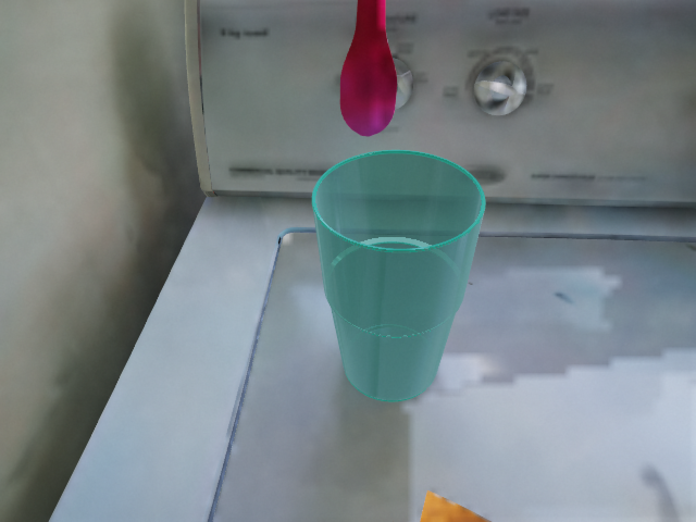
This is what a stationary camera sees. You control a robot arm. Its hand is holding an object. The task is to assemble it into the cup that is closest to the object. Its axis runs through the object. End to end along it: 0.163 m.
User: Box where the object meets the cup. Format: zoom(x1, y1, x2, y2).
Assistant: zoom(240, 0, 620, 380)
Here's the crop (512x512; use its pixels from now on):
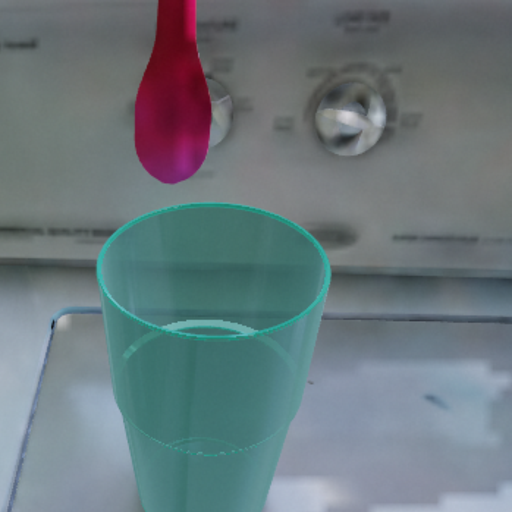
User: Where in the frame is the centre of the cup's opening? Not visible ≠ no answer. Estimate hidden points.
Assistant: (211, 262)
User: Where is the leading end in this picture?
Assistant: (168, 183)
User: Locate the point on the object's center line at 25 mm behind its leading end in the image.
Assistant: (171, 108)
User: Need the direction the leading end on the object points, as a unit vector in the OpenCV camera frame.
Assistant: [-0.02, 0.81, 0.59]
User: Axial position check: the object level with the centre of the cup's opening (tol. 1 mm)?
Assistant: No
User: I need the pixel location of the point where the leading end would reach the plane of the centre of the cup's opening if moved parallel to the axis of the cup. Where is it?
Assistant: (168, 262)
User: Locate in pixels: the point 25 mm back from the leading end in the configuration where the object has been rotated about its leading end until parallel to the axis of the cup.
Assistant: (168, 111)
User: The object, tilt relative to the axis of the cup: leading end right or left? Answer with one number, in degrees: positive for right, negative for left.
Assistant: -2.2
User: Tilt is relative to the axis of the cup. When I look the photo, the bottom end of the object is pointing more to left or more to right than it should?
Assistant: left
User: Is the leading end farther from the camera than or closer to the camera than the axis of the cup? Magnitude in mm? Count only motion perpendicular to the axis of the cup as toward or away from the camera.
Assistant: 1.0 mm closer
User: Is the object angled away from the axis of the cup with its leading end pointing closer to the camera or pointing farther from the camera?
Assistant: Closer
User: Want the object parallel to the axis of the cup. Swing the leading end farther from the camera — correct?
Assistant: Yes
